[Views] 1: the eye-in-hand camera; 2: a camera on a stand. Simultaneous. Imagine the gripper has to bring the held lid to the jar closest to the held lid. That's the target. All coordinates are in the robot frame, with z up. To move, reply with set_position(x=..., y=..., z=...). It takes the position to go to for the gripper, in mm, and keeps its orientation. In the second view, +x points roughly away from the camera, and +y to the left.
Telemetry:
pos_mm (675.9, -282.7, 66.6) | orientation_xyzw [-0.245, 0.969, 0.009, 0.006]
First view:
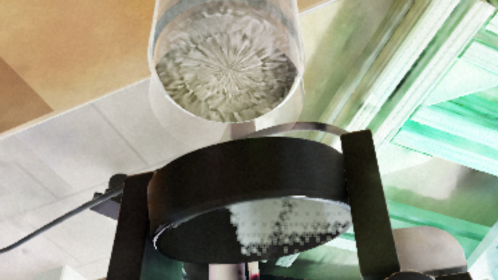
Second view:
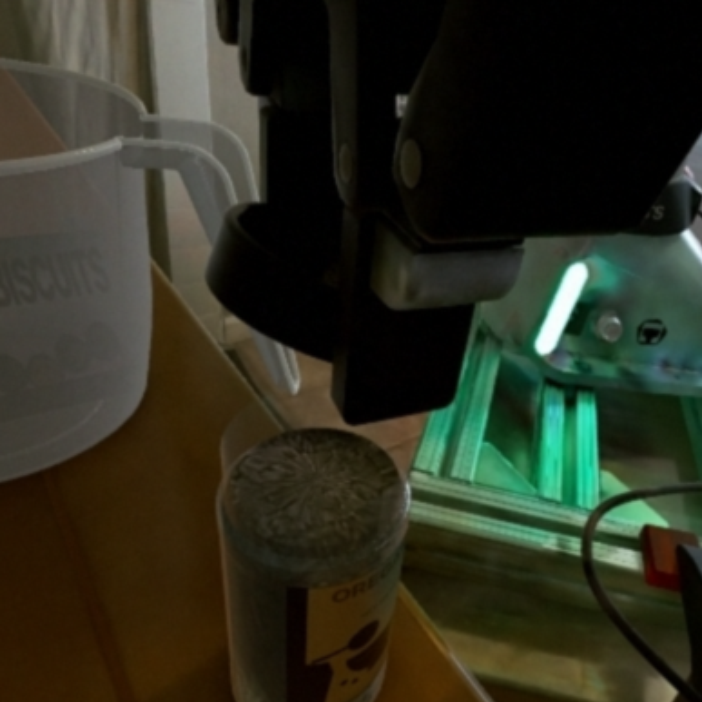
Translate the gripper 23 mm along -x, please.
set_position(x=652.9, y=-282.7, z=66.6)
